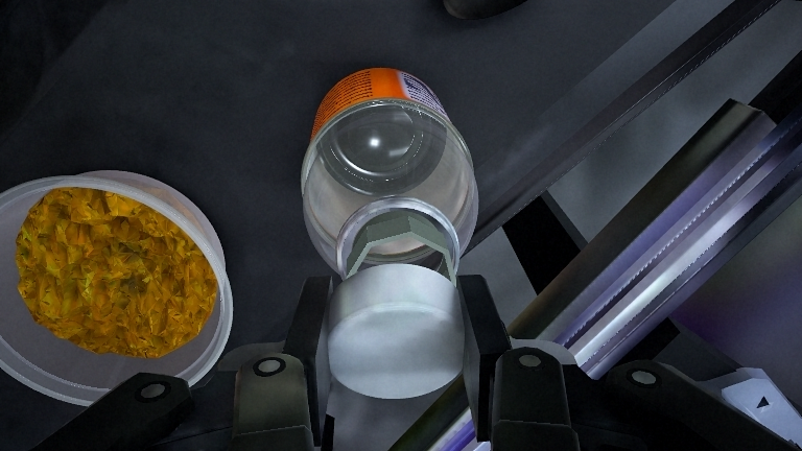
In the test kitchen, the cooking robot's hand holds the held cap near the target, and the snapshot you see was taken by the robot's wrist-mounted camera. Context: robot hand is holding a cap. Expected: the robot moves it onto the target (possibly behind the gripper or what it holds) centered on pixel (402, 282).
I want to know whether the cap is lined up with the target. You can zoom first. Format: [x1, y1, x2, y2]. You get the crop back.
[270, 150, 510, 390]
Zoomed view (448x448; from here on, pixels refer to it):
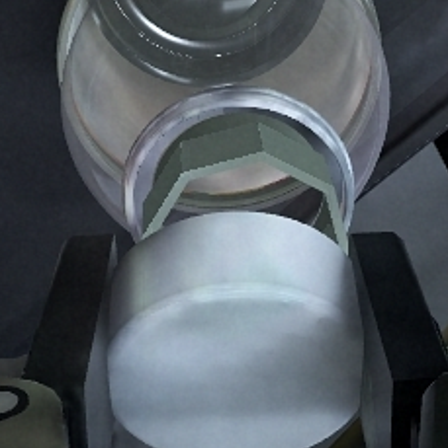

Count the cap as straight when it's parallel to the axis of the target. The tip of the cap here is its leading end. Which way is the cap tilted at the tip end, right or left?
Right

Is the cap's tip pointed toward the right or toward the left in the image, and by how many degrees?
Toward the right, 2°

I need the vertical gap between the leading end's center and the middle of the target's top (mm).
7.6

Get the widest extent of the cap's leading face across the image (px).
258

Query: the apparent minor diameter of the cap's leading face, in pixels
176

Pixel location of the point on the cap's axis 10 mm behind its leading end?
[237, 363]

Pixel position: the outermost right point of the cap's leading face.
[362, 292]

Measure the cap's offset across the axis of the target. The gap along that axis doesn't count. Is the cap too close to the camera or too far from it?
Too far

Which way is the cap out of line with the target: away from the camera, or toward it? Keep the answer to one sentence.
It is out of line away from the camera.

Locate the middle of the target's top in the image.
[247, 246]

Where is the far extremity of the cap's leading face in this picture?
[244, 386]

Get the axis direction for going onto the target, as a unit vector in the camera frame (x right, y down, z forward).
[-0.06, -0.41, 0.91]

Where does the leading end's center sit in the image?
[233, 304]

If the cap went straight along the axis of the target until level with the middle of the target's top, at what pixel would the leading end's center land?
[230, 275]

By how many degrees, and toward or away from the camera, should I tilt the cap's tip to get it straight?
15 degrees, away from the camera.

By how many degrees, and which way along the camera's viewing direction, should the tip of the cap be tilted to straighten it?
15° away from the camera
